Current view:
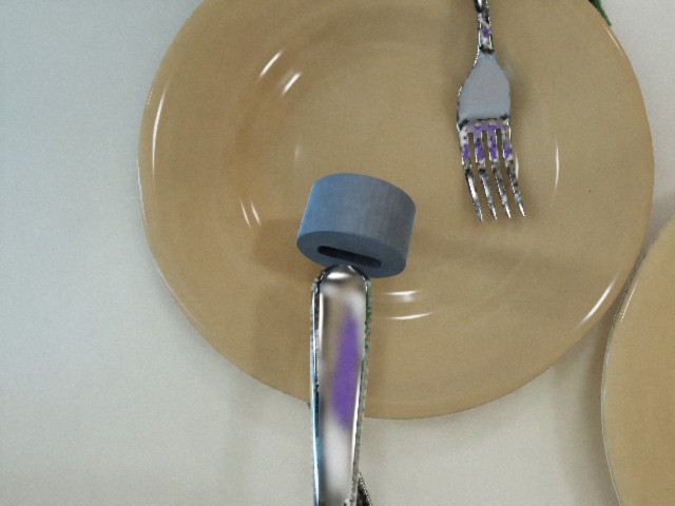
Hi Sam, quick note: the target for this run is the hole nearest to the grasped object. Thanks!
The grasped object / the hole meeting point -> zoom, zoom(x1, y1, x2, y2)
zoom(130, 166, 470, 506)
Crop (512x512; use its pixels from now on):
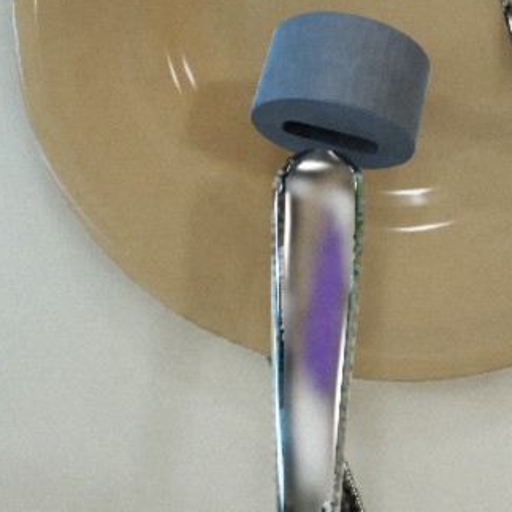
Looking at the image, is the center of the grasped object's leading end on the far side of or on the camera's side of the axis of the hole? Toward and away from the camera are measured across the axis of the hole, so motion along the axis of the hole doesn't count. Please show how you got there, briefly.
Leading end at (321, 152), hole at (330, 137)
Gap along the axis ≈ 6.0 mm
Pushed straight in, it lands at (327, 126)
Its miss has a component of 9.9 px towards the camera
Scale that way ≈ 1.69 px/mm
Offset = 9.9 / 1.69 = 5.9 mm
Answer: camera's side
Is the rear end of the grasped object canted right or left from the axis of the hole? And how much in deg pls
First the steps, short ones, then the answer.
Leading end at (321, 152)
50 mm back along its center line: (310, 411)
If it were straight, that would be at (258, 405)
The difference has a component of 52.6 px right
At about 5.49 px/mm, that's 52.6 / 5.49 = 9.6 mm
Its rear end leans asin(9.6 / 50) = 11° that way, so its leading end points left
Answer: right, 11°
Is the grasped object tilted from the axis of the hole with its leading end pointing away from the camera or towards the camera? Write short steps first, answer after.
If it were straight, the grasped object would be seen about 70° from end-on
It's seen about 74° from end-on
Its rear end leans 74 - 70 = 4° away from the camera, so its leading end points towards the camera
Answer: towards
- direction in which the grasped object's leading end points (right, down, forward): [0.04, -0.95, 0.31]
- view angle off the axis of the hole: 69°
